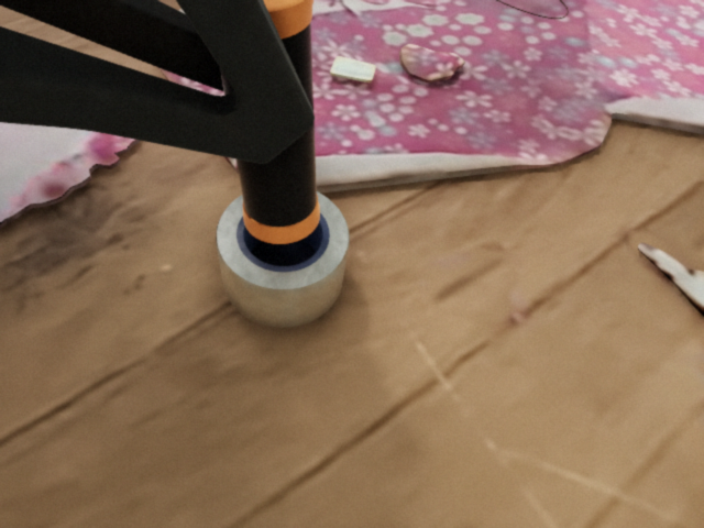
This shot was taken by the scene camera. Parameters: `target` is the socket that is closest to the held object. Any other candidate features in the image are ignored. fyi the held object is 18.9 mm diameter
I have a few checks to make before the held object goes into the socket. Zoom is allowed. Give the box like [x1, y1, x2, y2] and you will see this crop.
[210, 120, 410, 320]
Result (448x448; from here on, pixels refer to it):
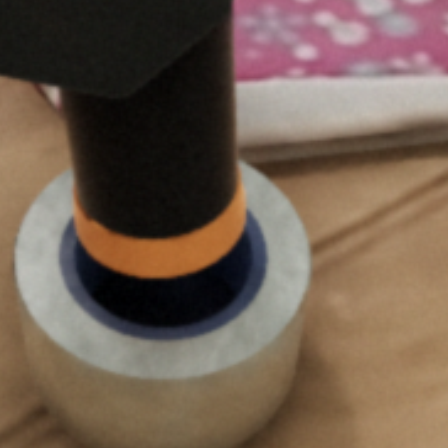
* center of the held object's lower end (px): [161, 217]
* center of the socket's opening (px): [164, 253]
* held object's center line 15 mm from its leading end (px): [150, 115]
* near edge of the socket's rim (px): [164, 327]
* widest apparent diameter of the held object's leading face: 170 px
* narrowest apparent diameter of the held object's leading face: 121 px
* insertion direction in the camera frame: [-0.10, 0.54, 0.83]
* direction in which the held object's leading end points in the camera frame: [-0.03, 0.63, 0.77]
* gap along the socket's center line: 6.6 mm
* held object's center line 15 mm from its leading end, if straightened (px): [160, 126]
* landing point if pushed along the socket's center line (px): [161, 252]
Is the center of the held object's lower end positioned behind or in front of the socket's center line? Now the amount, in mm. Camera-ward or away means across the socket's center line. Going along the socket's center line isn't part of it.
behind, 0.2 mm
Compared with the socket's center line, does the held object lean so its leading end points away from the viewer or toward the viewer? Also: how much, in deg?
toward, 6°
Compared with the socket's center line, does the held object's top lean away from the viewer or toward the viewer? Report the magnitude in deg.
away, 6°
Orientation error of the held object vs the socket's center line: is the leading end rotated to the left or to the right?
right
